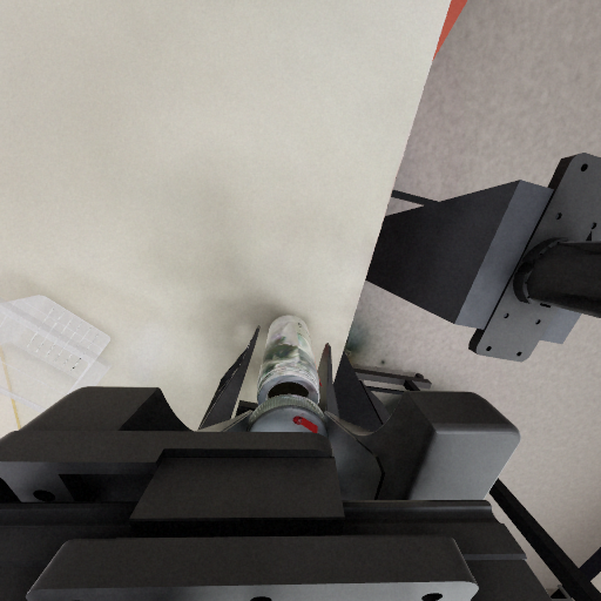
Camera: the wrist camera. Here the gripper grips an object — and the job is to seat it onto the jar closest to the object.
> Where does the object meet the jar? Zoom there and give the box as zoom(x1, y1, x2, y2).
zoom(210, 340, 360, 490)
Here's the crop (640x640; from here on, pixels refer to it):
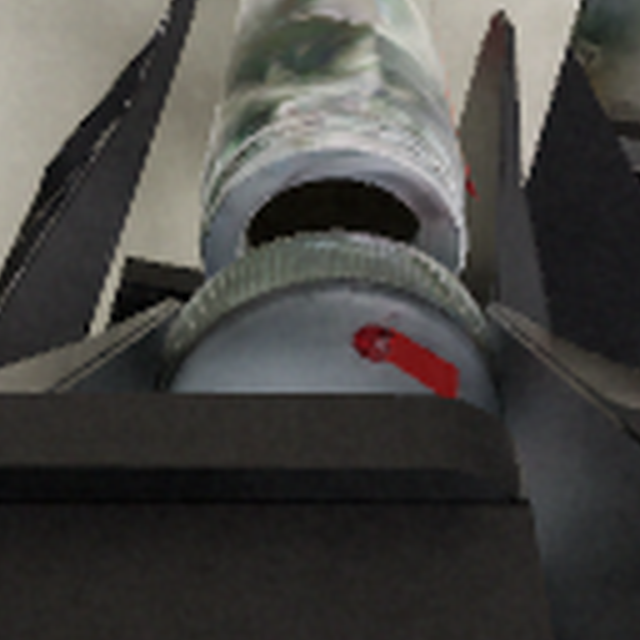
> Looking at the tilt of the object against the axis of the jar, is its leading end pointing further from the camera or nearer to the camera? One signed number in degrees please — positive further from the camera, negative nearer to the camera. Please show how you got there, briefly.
Leading end at (329, 380)
10 mm back along its center line: (329, 437)
If it were straight, that would be at (328, 444)
The difference has a component of 6.3 px nearer to the camera
At about 5.22 px/mm, that's 6.3 / 5.22 = 1.2 mm
Its rear end leans asin(1.2 / 10) = 7° that way, so its leading end points further from the camera
=> 7
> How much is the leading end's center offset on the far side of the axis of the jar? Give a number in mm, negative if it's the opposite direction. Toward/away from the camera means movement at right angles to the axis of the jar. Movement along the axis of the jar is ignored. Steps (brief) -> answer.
Leading end at (329, 380), jar at (333, 259)
Gap along the axis ≈ 15.0 mm
Pushed straight on, it lands at (329, 301)
Its miss has a component of 41.7 px further from the camera
Scale that way ≈ 4.71 px/mm
Offset = 41.7 / 4.71 = 8.9 mm
=> 8.9
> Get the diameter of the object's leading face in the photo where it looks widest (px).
338
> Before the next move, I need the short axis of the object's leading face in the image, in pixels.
293
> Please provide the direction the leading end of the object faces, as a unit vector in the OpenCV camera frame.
[-0.08, -0.17, 0.98]
